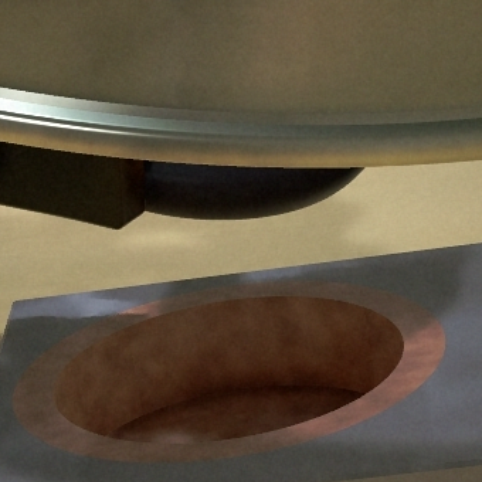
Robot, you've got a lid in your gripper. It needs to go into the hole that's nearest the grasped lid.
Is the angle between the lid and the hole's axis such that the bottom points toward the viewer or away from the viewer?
Away

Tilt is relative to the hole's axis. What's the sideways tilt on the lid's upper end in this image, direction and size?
Right, 11°

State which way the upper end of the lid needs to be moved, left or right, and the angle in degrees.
Left, 11 degrees

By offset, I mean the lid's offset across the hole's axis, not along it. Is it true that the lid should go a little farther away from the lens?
Yes

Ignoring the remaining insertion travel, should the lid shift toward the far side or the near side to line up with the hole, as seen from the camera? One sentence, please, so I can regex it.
It should shift toward the far side.

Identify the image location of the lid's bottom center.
(205, 157)

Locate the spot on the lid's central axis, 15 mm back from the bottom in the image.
(210, 70)

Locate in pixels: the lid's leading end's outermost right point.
(355, 159)

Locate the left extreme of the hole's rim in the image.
(52, 394)

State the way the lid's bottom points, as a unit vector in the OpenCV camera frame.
[-0.04, 0.85, 0.52]

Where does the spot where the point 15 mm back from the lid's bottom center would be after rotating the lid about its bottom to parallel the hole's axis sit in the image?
(190, 67)

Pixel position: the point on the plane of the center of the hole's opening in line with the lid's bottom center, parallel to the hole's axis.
(239, 368)
